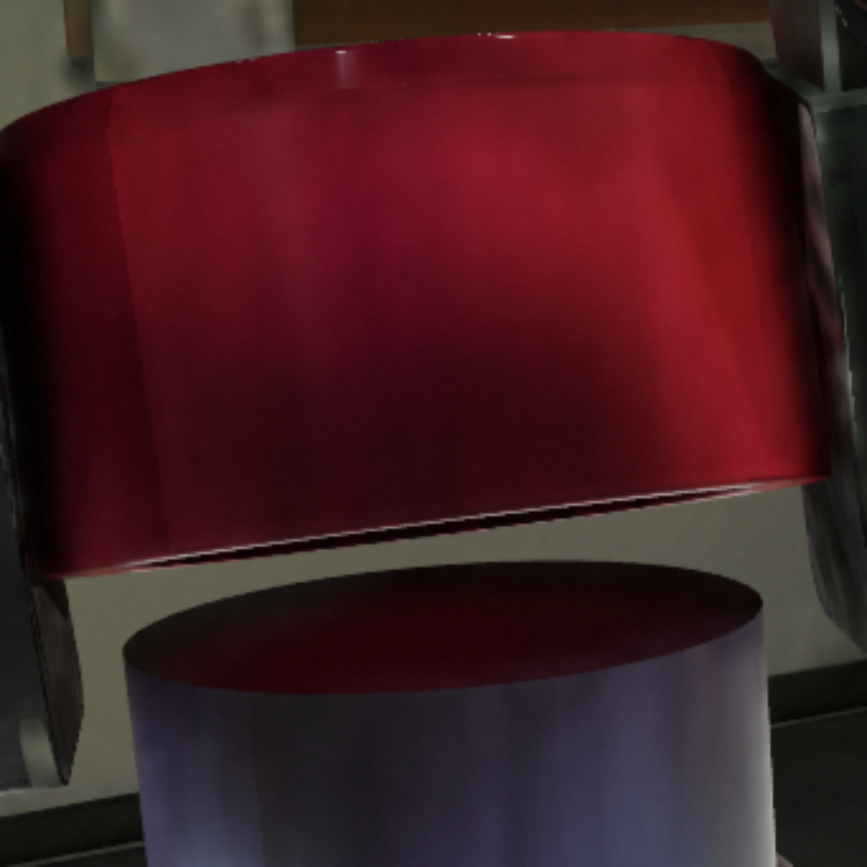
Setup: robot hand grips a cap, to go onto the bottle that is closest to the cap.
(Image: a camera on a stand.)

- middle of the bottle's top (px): (447, 620)
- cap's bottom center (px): (442, 529)
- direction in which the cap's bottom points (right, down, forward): [0.13, 0.99, 0.08]
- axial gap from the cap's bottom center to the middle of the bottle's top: 6 mm
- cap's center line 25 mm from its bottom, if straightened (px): (409, 137)

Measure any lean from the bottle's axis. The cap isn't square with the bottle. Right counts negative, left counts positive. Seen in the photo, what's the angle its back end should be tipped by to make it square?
-3°

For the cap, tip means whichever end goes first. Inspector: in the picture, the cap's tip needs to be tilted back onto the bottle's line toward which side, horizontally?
Left

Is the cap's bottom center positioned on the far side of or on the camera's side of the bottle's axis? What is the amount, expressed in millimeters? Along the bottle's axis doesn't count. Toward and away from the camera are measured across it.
0 mm

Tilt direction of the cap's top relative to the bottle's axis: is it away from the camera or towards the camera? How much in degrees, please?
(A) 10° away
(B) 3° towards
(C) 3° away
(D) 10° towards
A

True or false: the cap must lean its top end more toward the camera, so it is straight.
True
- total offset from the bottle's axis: 0 mm
